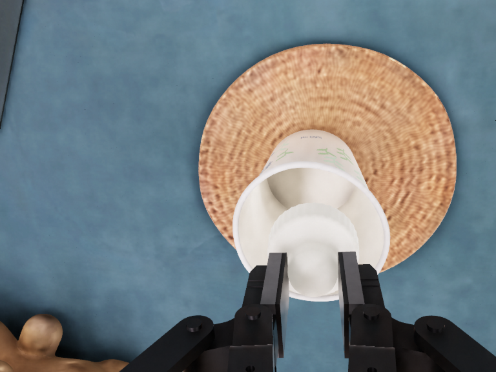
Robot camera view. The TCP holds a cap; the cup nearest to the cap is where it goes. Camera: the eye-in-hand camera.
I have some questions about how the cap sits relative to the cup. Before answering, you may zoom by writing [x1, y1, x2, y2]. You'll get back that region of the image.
[160, 100, 420, 360]
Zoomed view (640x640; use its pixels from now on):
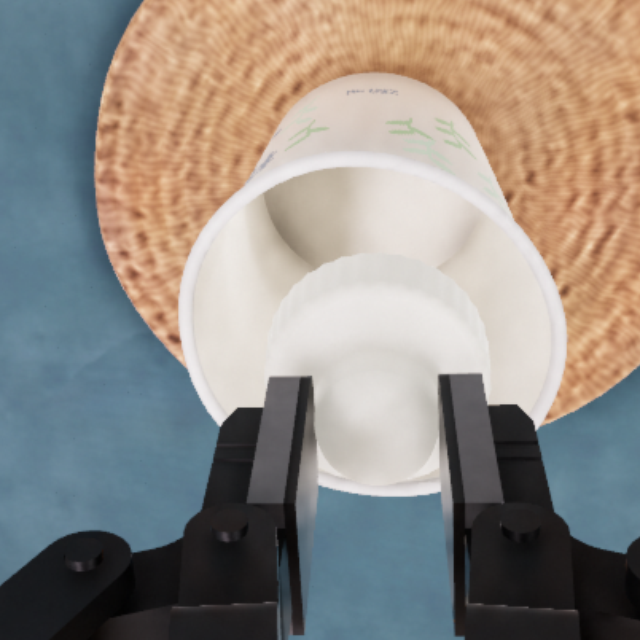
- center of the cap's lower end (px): (376, 353)
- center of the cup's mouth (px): (371, 336)
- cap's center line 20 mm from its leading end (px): (376, 408)
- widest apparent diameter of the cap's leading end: 221 px
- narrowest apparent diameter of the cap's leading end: 197 px
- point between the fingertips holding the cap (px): (376, 448)
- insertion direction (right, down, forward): [0.13, -0.40, 0.91]
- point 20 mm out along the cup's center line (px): (369, 392)
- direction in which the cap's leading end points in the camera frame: [0.12, -0.34, 0.93]
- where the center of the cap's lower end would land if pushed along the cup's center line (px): (378, 315)
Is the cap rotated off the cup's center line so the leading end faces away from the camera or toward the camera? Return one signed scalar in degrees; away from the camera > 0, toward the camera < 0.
+3
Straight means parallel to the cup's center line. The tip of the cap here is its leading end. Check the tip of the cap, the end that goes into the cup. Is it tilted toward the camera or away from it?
Away from it
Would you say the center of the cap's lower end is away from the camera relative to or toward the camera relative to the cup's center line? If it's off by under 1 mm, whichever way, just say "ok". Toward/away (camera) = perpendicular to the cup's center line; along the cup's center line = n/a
toward
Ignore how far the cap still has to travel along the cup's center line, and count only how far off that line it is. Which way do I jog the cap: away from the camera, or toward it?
away
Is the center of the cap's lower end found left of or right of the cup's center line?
right
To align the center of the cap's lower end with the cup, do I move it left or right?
left
